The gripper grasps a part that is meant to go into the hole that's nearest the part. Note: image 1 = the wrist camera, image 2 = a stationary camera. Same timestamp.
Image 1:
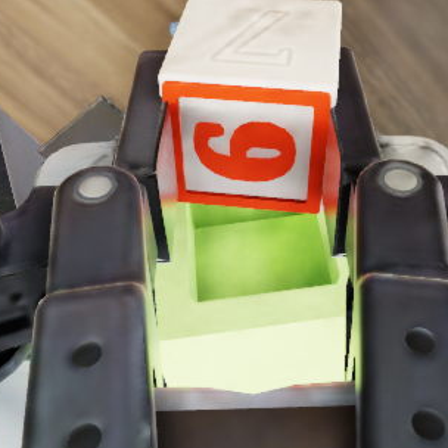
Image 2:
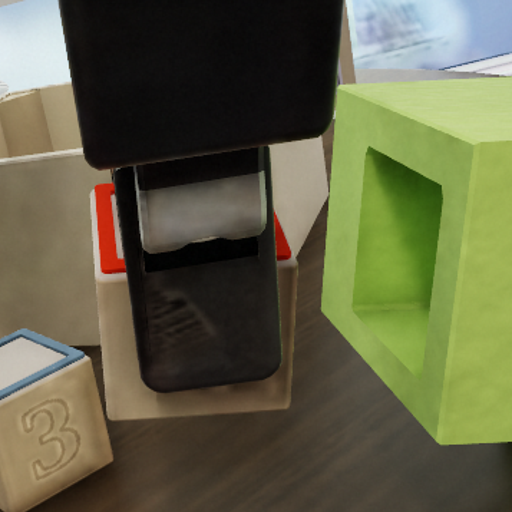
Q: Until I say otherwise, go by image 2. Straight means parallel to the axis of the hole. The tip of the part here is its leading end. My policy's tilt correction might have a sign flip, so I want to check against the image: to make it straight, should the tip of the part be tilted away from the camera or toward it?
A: The tip should be tilted away from the camera.
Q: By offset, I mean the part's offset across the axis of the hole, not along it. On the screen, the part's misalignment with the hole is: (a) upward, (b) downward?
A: (b) downward
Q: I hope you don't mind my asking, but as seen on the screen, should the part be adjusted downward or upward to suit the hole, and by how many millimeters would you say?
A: Upward, 4.1 mm
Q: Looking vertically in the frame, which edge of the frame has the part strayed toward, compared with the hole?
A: The bottom edge
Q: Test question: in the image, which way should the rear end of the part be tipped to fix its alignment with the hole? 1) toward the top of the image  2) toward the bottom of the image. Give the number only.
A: 1
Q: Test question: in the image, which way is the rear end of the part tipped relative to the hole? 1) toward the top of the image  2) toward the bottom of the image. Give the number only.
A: 2
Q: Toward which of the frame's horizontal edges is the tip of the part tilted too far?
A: Toward the top edge
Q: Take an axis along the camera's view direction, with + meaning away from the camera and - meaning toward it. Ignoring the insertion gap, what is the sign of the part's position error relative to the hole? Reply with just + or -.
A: +
